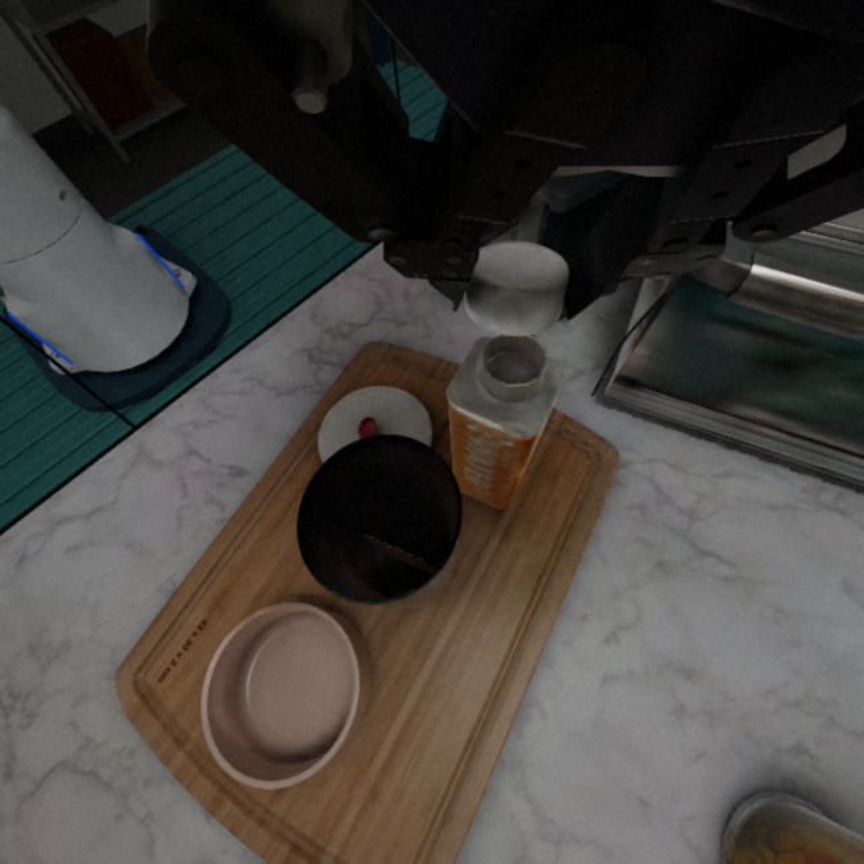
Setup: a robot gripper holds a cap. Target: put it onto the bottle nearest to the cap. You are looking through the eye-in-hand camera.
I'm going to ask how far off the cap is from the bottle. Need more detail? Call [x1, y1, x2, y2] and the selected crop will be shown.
[380, 260, 590, 470]
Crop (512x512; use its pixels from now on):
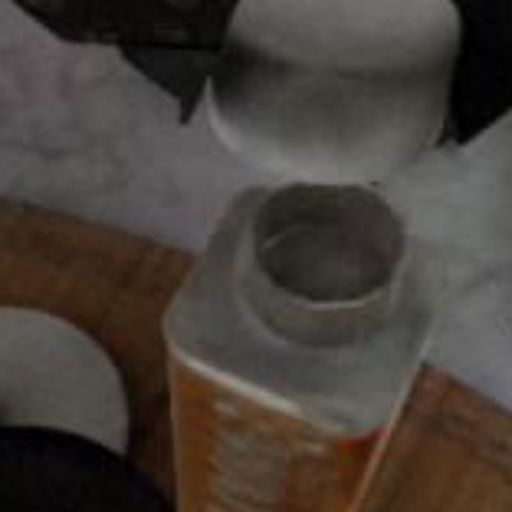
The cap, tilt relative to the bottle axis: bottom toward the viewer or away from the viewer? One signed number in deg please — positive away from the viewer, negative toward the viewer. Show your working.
If it were straight, the cap would be seen about 42° from end-on
It's seen about 57° from end-on
Its tail end leans 57 - 42 = 15° away from the viewer, so its bottom points toward the viewer
Answer: -15
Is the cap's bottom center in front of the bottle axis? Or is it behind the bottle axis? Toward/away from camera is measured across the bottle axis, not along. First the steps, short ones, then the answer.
Bottom at [322, 116], bottle at [327, 239]
Gap along the axis ≈ 46.1 mm
Pushed straight on, it lands at [299, 261]
Its miss has a component of 26.1 px toward the viewer
Scale that way ≈ 3.73 px/mm
Offset = 26.1 / 3.73 = 7.0 mm
Answer: In front
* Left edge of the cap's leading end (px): [208, 101]
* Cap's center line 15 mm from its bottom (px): [335, 40]
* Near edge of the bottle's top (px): [315, 308]
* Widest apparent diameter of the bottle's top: 166 px
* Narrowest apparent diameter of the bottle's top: 134 px
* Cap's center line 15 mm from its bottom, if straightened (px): [332, 54]
